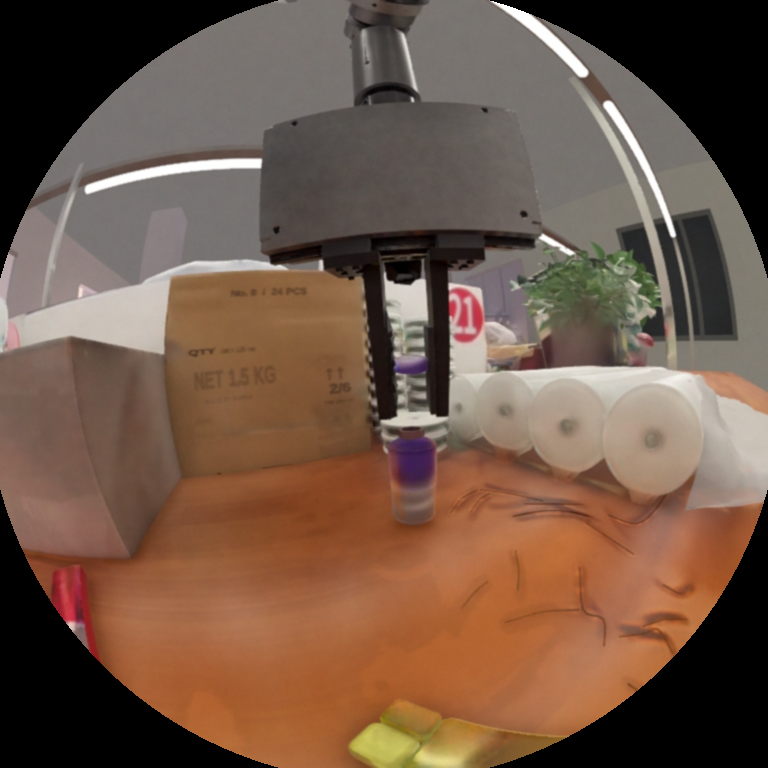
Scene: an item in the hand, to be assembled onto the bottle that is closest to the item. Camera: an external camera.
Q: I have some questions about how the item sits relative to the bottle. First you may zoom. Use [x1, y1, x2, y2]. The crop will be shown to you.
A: [340, 340, 450, 450]
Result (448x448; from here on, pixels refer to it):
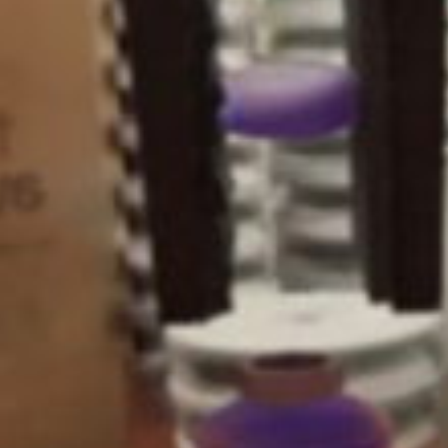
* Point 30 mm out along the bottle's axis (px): (278, 125)
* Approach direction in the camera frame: [0.06, 1.00, 0.08]
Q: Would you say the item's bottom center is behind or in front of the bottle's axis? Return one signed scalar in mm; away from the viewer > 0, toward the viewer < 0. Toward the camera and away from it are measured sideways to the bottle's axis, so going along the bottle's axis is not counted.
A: +6.3
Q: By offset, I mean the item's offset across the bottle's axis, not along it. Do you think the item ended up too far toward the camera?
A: No
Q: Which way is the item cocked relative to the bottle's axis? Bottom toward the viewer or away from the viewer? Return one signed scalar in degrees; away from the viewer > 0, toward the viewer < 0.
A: +13
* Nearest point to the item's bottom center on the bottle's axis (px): (278, 128)
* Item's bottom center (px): (290, 125)
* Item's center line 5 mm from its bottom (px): (288, 88)
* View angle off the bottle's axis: 76 degrees
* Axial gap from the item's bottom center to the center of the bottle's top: 29.7 mm
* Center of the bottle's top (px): (290, 361)
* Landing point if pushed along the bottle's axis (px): (301, 349)
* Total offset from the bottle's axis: 6.5 mm
